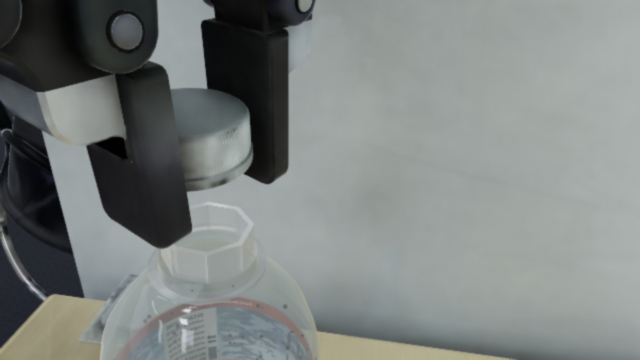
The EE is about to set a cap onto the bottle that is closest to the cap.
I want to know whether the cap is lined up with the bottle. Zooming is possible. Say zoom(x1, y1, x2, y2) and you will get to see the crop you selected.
zoom(90, 50, 360, 320)
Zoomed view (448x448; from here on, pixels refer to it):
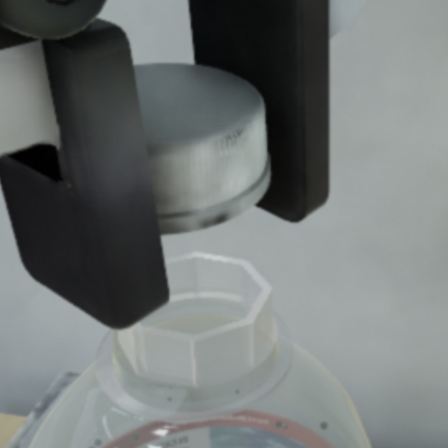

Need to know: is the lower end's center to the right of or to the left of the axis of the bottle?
left

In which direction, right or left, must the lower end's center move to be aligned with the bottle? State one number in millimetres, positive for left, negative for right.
-2.6

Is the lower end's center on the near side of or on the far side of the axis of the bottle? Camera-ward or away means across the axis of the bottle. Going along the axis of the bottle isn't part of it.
far side

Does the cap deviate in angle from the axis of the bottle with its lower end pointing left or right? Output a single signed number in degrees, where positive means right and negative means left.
2

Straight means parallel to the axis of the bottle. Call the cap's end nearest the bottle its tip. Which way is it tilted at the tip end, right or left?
right

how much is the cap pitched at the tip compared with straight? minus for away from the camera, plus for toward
-5°

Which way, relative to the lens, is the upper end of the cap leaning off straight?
Toward the lens
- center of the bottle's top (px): [194, 292]
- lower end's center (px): [169, 177]
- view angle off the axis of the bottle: 55 degrees
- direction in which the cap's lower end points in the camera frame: [-0.07, 0.83, 0.56]
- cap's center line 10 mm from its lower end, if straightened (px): [164, 111]
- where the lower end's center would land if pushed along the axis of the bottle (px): [176, 283]
